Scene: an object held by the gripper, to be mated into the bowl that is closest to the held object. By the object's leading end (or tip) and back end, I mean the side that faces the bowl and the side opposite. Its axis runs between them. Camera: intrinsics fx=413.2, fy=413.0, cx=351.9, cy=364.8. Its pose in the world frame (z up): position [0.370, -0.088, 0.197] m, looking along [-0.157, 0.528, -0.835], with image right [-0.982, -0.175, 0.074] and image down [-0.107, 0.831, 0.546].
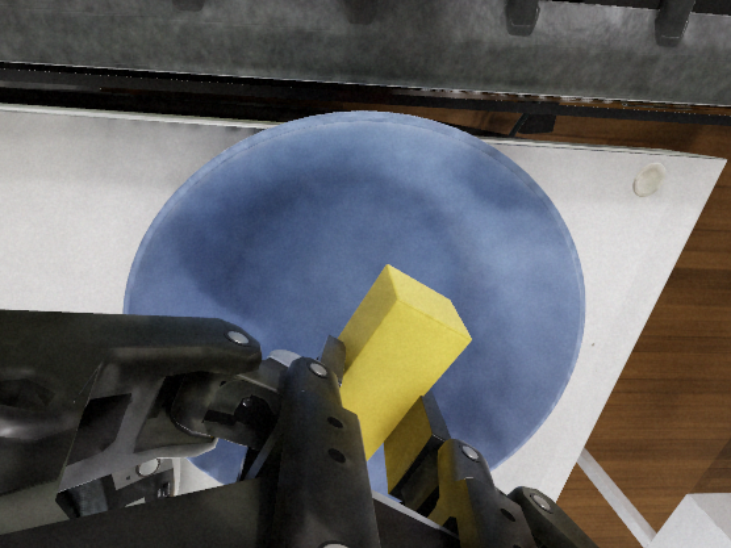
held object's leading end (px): (355, 370)
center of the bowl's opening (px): (359, 371)
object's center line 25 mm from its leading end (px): (360, 415)
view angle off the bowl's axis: 34°
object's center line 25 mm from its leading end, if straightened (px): (362, 413)
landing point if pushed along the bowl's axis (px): (355, 365)
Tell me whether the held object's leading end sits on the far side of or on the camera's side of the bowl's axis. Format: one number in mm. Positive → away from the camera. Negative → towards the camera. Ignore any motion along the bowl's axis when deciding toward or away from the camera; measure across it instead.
-3.0
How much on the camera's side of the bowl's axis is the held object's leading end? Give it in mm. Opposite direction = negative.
+3.0
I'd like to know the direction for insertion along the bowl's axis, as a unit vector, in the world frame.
[0.00, 0.00, -1.00]
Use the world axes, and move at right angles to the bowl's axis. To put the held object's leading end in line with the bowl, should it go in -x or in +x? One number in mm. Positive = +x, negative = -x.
-2.3
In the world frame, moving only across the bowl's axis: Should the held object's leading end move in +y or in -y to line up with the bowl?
+y
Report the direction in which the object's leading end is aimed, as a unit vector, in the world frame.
[-0.02, -0.03, -1.00]
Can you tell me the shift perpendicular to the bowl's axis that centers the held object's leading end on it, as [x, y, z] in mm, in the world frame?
[-2.3, 2.5, 0.0]
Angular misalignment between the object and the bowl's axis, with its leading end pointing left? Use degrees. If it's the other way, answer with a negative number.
-2
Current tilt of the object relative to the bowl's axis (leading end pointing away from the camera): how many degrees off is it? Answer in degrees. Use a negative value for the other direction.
-1
